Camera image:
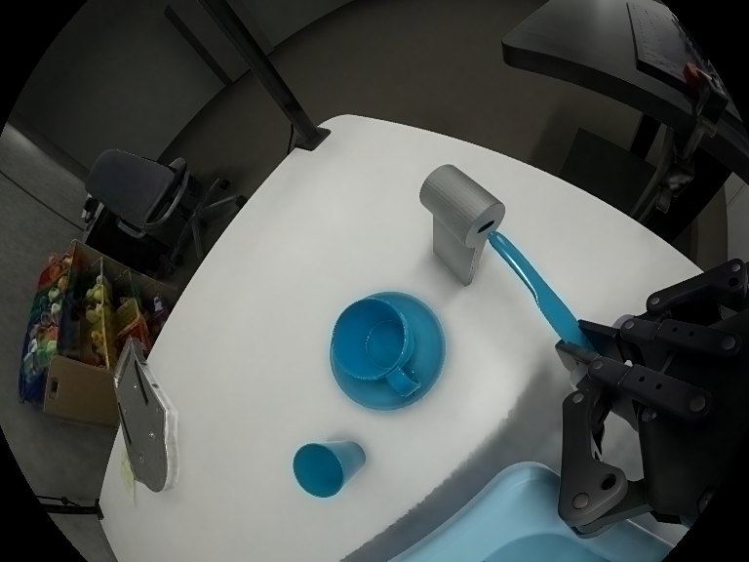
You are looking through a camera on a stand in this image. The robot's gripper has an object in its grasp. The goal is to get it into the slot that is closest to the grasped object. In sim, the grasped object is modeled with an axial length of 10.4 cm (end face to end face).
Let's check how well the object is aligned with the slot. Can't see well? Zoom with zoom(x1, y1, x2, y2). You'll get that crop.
zoom(440, 200, 540, 300)
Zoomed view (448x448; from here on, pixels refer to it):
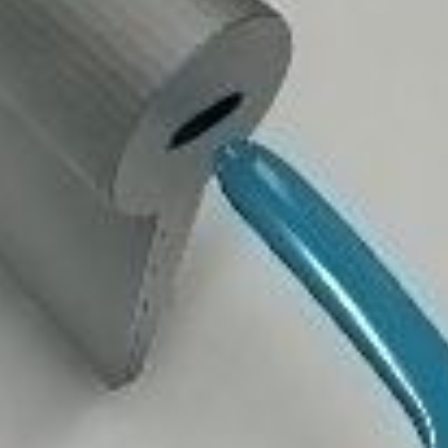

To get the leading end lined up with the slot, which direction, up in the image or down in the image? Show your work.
Leading end at (223, 145), slot at (206, 120)
Gap along the axis ≈ 3.7 mm
Pushed straight in, it lands at (205, 128)
Its miss has a component of 6.7 px down in the image
Scale that way ≈ 7.04 px/mm
Offset = 6.7 / 7.04 = 1.0 mm
Answer: up

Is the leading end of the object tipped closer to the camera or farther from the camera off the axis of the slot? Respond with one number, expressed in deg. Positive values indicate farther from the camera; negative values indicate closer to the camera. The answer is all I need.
-5

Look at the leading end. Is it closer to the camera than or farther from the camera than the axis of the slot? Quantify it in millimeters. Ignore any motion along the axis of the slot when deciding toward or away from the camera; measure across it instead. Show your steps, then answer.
Leading end at (223, 145), slot at (206, 120)
Gap along the axis ≈ 3.7 mm
Pushed straight in, it lands at (205, 128)
Its miss has a component of 4.3 px farther from the camera
Scale that way ≈ 2.71 px/mm
Offset = 4.3 / 2.71 = 1.6 mm
Answer: farther, 1.6 mm

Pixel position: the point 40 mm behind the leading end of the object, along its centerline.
(417, 363)

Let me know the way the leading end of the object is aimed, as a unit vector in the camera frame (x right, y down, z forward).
[-0.53, -0.75, 0.40]

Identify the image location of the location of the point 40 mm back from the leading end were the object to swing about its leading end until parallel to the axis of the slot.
(427, 350)
